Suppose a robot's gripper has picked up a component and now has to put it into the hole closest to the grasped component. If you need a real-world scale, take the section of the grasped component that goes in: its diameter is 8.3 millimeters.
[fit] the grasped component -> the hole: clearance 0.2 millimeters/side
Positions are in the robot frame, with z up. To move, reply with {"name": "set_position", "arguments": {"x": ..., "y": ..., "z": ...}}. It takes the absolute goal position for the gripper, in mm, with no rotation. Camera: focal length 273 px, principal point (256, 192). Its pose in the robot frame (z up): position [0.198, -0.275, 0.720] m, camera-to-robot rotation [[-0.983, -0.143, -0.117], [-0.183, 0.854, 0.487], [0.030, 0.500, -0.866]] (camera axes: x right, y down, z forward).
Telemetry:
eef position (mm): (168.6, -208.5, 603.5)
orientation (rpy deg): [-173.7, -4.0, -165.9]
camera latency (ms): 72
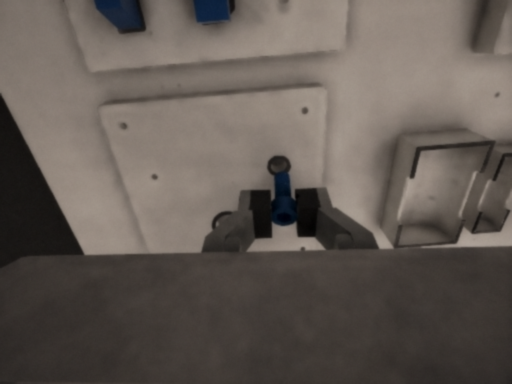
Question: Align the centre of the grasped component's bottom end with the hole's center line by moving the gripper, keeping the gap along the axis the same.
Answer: {"name": "set_position", "arguments": {"x": 170.3, "y": -211.8, "z": 603.5}}
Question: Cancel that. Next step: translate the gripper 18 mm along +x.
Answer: {"name": "set_position", "arguments": {"x": 186.6, "y": -208.5, "z": 603.5}}
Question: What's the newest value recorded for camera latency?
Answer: 72 ms
